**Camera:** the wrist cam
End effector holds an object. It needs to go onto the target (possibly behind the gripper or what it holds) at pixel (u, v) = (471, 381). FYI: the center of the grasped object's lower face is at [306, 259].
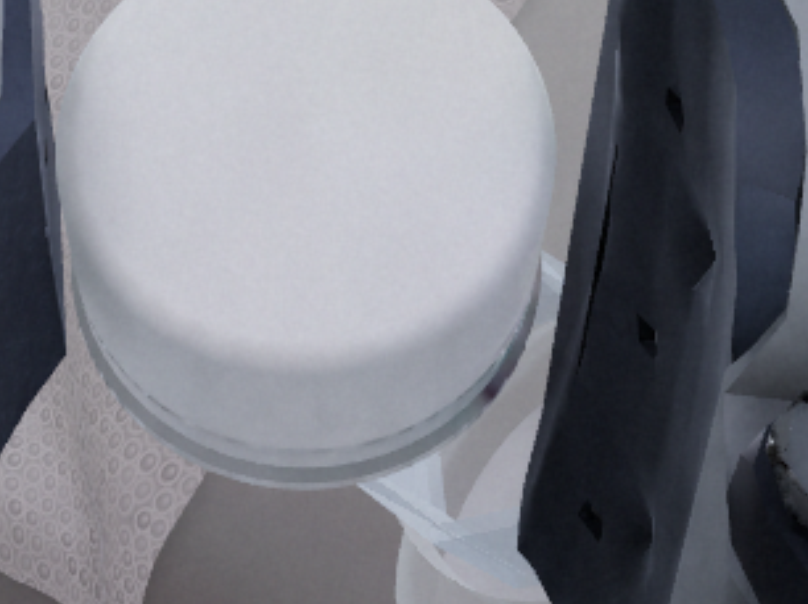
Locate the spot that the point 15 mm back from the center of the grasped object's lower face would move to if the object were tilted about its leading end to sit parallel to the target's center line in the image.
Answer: [200, 182]

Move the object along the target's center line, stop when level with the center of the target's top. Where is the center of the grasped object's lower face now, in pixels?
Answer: [474, 381]

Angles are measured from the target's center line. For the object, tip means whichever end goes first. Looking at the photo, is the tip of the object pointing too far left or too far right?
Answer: It's pointing too far left.

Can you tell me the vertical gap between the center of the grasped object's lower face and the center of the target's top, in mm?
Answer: 30.2

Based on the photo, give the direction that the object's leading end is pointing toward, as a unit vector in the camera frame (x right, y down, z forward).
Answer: [0.00, 0.51, 0.86]

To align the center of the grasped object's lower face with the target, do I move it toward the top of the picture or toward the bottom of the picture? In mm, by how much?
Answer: 0.1 mm up

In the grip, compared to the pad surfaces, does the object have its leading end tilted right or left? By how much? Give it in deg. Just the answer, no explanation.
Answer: 0.2° left

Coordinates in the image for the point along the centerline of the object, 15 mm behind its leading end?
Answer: [303, 166]
